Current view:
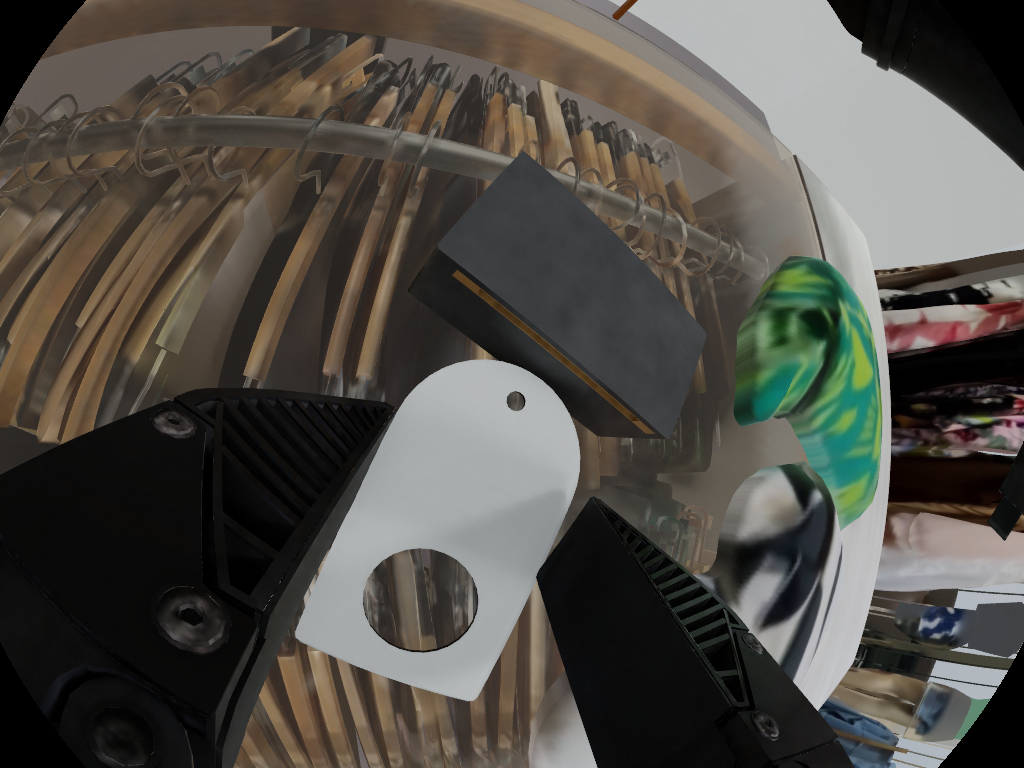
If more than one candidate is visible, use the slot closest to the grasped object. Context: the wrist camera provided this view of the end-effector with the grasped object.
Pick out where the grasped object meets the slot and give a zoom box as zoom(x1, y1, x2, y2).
zoom(190, 140, 800, 750)
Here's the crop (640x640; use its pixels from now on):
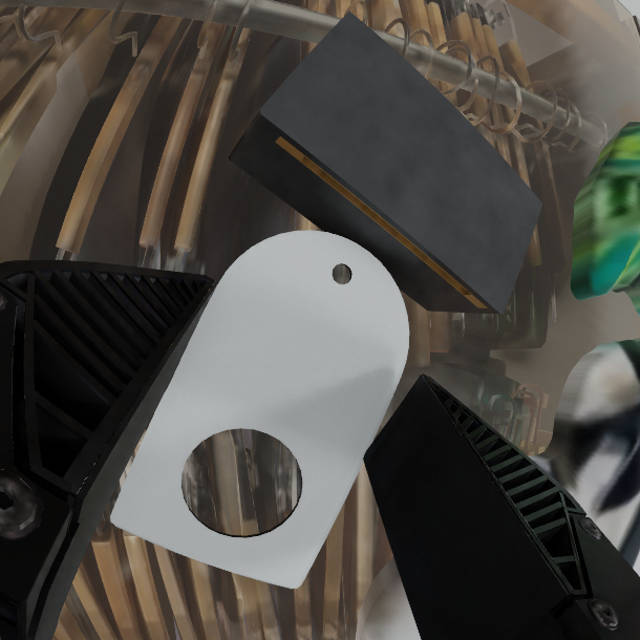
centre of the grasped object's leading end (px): [355, 243]
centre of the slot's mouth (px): [394, 232]
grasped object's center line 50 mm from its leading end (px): [268, 430]
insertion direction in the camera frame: [0.49, -0.82, 0.31]
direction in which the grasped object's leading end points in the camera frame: [0.41, -0.86, 0.30]
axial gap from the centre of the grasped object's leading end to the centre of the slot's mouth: 2 mm
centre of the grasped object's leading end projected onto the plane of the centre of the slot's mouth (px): [358, 238]
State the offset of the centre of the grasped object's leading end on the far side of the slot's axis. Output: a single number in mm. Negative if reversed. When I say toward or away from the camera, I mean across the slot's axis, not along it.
+14
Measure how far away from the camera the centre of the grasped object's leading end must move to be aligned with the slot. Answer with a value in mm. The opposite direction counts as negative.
-14
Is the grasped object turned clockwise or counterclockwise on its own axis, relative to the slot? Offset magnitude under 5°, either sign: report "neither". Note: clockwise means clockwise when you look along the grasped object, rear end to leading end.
counterclockwise
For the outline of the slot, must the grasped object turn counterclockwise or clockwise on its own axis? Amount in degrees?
clockwise, 9.3°
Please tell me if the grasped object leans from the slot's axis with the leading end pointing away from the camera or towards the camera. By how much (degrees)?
towards, 0.6°
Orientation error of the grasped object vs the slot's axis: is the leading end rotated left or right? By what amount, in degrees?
left, 5.1°
